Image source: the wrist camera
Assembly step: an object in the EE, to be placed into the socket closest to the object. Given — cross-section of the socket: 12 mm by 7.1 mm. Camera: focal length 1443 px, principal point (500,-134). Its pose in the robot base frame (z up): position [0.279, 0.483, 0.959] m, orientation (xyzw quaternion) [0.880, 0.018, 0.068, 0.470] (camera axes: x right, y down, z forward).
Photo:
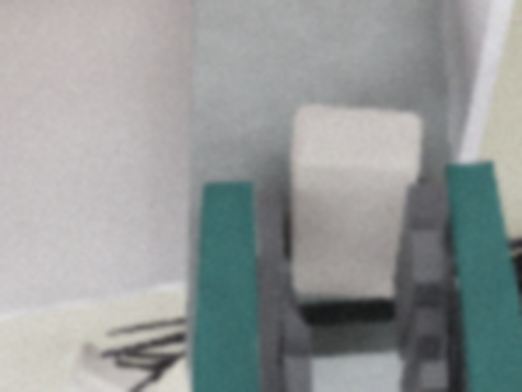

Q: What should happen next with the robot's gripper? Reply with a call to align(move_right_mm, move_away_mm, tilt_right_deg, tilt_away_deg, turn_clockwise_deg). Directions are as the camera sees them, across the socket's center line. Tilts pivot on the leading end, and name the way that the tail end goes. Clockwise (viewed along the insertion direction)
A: align(-0.1, -1.6, -1, -1, -7)
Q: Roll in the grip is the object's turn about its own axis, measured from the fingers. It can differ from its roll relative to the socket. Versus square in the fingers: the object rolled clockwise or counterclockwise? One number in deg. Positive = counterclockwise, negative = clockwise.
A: -8
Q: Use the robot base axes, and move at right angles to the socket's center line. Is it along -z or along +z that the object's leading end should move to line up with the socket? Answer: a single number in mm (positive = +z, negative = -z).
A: 1.6
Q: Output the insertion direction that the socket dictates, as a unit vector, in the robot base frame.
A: [0.00, -1.00, 0.00]
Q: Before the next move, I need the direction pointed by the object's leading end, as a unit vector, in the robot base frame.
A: [-0.02, -1.00, 0.01]
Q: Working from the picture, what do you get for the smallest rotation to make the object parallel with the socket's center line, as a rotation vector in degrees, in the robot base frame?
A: [1, 0, 1]
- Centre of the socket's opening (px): (347,288)
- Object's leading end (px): (348,270)
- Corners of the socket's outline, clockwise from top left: (286,257), (404,250), (409,319), (287,327)
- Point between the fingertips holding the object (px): (348,232)
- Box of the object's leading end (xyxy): [292, 240, 402, 301]
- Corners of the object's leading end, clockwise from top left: (298,240), (402,246), (398,301), (292,294)
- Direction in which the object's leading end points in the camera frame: [-0.11, 0.57, 0.82]
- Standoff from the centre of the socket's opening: 0.7 mm
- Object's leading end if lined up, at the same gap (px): (347,285)
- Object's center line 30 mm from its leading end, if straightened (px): (351,151)
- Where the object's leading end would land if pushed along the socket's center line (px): (348,272)
